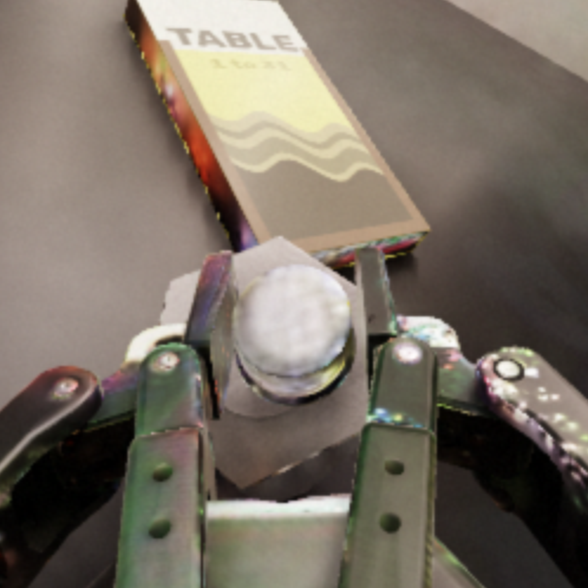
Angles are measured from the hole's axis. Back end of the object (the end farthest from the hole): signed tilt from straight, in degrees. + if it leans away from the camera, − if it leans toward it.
6°

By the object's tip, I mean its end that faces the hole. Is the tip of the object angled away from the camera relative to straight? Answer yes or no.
no

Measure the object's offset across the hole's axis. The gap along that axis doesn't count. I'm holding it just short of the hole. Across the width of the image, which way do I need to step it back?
To the left.

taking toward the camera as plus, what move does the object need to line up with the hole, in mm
-4 mm

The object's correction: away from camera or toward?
Away from the camera.
